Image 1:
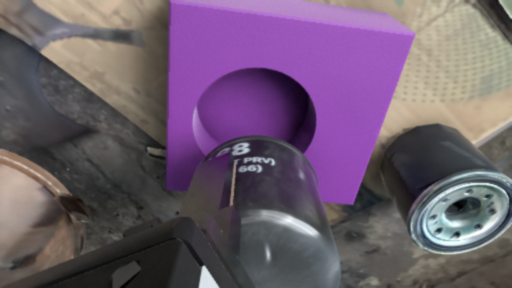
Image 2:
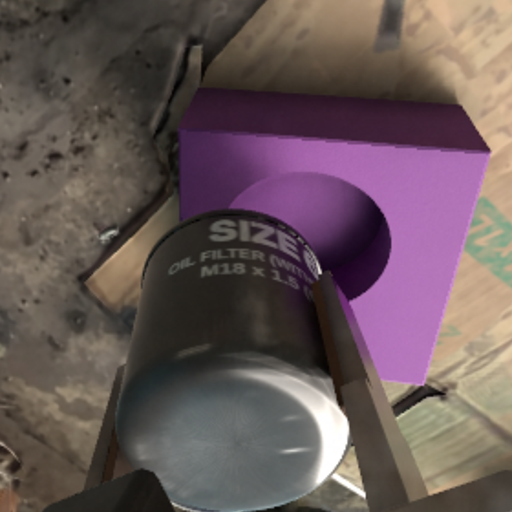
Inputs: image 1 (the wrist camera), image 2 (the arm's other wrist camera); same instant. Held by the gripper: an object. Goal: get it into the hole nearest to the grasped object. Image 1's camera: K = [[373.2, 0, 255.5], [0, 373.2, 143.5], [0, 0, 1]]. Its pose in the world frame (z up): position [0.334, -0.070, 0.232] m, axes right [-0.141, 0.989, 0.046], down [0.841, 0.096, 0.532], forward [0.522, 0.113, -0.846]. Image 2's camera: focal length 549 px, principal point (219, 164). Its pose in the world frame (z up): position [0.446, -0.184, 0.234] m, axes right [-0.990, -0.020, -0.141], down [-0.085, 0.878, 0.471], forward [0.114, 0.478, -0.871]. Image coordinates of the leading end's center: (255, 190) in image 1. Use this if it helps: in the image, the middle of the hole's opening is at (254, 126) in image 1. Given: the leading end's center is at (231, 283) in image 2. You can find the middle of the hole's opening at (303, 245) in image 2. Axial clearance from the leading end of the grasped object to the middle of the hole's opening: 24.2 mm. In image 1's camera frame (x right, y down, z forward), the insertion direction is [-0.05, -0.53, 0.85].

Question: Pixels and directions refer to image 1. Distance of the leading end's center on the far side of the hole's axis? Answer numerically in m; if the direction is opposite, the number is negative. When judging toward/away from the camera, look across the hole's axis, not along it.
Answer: 0.0265

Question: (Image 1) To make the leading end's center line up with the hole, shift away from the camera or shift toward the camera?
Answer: Toward

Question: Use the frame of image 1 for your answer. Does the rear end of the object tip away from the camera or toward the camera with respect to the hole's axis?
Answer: Toward

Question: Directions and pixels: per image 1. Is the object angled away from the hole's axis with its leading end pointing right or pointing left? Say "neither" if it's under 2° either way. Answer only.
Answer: neither
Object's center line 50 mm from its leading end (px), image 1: (256, 252)
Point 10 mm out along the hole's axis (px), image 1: (255, 135)
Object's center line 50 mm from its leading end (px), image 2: (234, 388)
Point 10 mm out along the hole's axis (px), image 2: (303, 261)
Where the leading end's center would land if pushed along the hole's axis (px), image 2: (238, 245)
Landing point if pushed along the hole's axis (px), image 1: (253, 165)
